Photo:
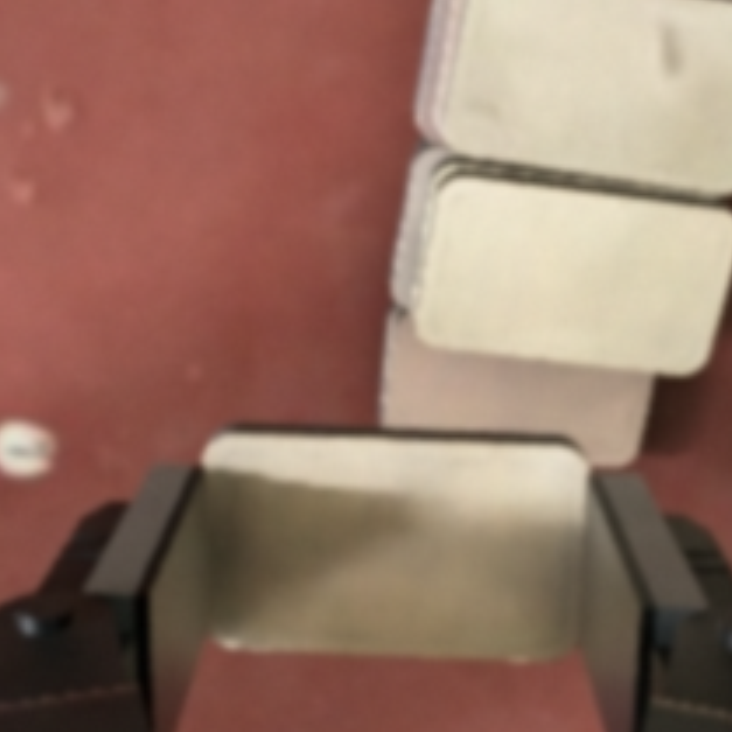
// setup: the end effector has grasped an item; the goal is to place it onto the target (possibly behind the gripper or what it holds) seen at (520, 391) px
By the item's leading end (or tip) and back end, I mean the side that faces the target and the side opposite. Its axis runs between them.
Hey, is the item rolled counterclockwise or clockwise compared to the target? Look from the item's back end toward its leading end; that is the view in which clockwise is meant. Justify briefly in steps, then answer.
Across its leading end, its midline runs from [208, 526] to [581, 541]
Matched to the target, that would run from [208, 512] to [579, 555]
So it's rolled about 5° counterclockwise
=> counterclockwise
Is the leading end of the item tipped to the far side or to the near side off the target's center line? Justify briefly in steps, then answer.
Leading end at [393, 534]
10 mm back along its center line: [393, 568]
If it were straight, that would be at [398, 582]
The difference has a component of 13.7 px to the near side
At about 6.92 px/mm, that's 13.7 / 6.92 = 2.0 mm
Its back end leans asin(2.0 / 10) = 12° that way, so its leading end points to the far side
=> far side
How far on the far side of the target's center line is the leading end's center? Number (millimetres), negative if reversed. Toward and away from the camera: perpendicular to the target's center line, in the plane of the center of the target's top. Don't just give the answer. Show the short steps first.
Leading end at [393, 534], target at [520, 391]
Gap along the axis ≈ 63.0 mm
Pushed straight on, it lands at [372, 324]
Its miss has a component of 96.4 px to the near side
Scale that way ≈ 5.01 px/mm
Offset = 96.4 / 5.01 = 19.2 mm
=> -19.2
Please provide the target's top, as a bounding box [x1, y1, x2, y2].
[378, 306, 666, 470]
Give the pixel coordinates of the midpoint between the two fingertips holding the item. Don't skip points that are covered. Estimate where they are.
[393, 555]
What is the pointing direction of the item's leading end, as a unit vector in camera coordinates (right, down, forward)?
[0.03, -0.19, 0.98]
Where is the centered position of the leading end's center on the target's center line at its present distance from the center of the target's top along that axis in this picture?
[593, 617]
